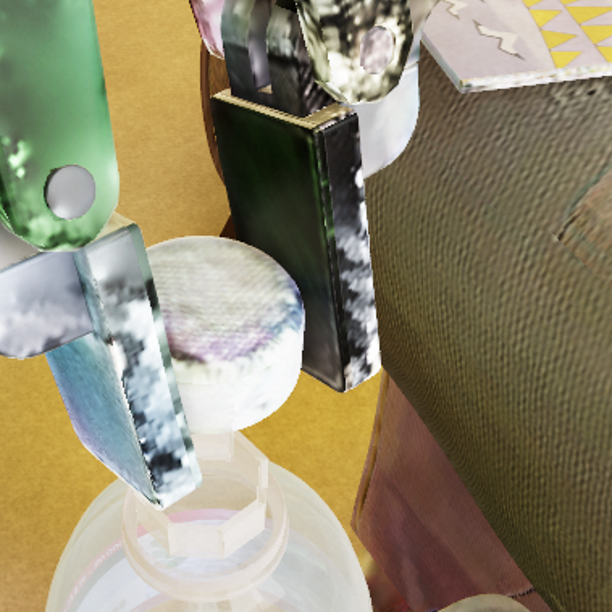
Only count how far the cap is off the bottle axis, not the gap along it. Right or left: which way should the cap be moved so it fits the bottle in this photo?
left
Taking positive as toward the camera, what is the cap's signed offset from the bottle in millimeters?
-4.2 mm
